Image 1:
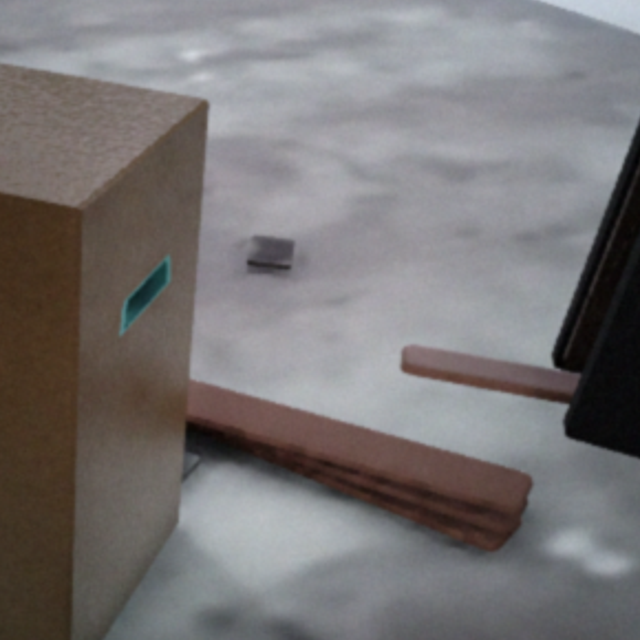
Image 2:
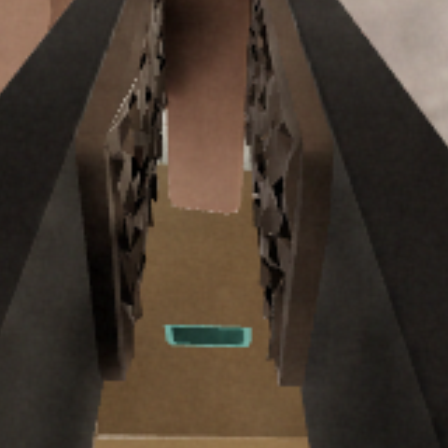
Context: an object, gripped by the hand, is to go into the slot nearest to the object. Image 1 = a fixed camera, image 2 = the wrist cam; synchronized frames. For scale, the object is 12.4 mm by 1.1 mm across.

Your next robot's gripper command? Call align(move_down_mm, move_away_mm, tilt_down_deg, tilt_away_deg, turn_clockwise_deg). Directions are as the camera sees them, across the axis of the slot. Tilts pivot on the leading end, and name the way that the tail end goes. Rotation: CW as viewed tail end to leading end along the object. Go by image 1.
align(-1.1, -7.1, 2, -9, -13)
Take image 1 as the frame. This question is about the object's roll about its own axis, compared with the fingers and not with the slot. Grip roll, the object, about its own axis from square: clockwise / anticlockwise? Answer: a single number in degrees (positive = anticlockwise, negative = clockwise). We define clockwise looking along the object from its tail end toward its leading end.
-8
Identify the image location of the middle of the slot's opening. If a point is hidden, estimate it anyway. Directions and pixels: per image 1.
(146, 292)
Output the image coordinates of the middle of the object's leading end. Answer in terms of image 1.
(401, 355)
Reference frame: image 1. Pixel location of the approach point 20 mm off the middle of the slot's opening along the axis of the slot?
(301, 325)
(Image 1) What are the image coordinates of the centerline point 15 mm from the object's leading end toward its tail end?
(522, 378)
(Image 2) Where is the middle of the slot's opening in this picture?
(208, 335)
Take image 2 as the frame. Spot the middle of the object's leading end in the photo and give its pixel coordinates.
(204, 210)
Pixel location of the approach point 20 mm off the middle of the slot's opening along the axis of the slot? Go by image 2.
(227, 274)
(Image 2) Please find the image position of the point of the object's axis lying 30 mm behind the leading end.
(205, 61)
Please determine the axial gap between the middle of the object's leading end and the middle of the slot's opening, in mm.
31.7 mm
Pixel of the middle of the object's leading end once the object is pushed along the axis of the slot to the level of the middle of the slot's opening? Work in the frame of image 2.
(178, 315)
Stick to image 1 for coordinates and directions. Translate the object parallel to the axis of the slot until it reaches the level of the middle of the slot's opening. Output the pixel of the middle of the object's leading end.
(161, 304)
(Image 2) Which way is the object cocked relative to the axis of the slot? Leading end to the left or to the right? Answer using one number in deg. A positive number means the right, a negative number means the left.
9
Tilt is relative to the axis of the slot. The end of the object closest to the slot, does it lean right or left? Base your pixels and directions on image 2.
It leans right.
